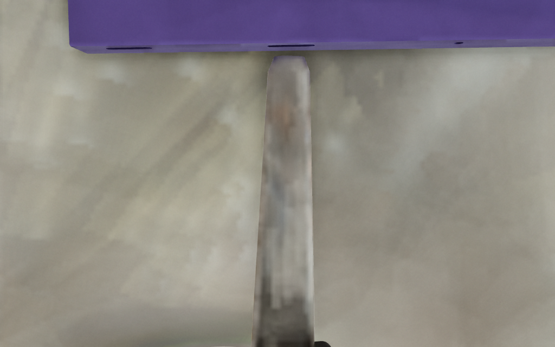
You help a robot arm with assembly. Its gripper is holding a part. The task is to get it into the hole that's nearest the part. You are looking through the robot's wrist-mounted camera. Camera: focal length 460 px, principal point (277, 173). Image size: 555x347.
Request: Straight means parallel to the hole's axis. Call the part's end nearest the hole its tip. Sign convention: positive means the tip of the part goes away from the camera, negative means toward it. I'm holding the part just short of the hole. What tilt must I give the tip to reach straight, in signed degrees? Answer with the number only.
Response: -11
